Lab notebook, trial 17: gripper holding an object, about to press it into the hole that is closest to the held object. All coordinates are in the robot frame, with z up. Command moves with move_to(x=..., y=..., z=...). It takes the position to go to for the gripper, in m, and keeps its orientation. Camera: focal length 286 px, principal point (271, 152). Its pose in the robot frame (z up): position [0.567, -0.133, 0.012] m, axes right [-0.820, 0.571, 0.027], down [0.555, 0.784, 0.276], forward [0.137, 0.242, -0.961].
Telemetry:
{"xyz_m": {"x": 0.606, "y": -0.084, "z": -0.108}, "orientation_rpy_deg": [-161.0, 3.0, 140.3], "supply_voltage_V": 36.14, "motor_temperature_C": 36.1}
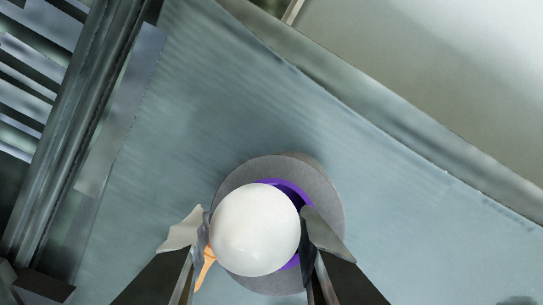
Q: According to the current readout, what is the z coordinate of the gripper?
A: -0.108 m
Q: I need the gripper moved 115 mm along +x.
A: move_to(x=0.721, y=-0.084, z=-0.108)
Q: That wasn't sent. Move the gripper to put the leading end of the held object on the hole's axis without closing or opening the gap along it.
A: move_to(x=0.604, y=-0.083, z=-0.107)
